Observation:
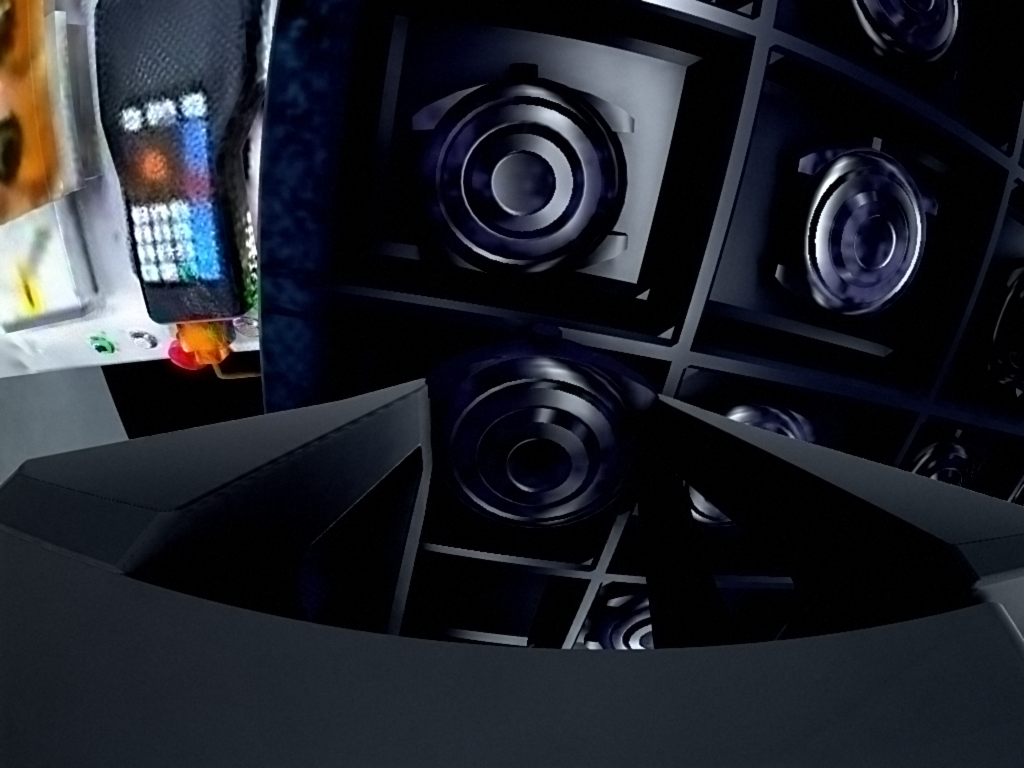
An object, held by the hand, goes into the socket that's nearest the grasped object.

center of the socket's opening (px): (476, 460)
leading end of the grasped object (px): (537, 426)
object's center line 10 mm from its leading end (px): (537, 457)
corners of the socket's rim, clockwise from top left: (323, 305), (670, 362), (593, 571), (329, 530)
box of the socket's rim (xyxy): [323, 305, 670, 571]
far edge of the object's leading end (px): (529, 503)
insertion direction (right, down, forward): [0.03, -0.47, 0.88]
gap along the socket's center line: 4.1 mm
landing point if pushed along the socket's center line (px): (537, 416)
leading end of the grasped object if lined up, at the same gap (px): (474, 472)

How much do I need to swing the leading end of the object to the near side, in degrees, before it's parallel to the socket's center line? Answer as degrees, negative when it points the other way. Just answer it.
0

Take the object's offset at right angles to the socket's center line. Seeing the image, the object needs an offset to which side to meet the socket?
The left

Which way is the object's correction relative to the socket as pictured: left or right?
Left

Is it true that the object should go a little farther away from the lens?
Yes

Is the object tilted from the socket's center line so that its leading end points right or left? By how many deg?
1° right
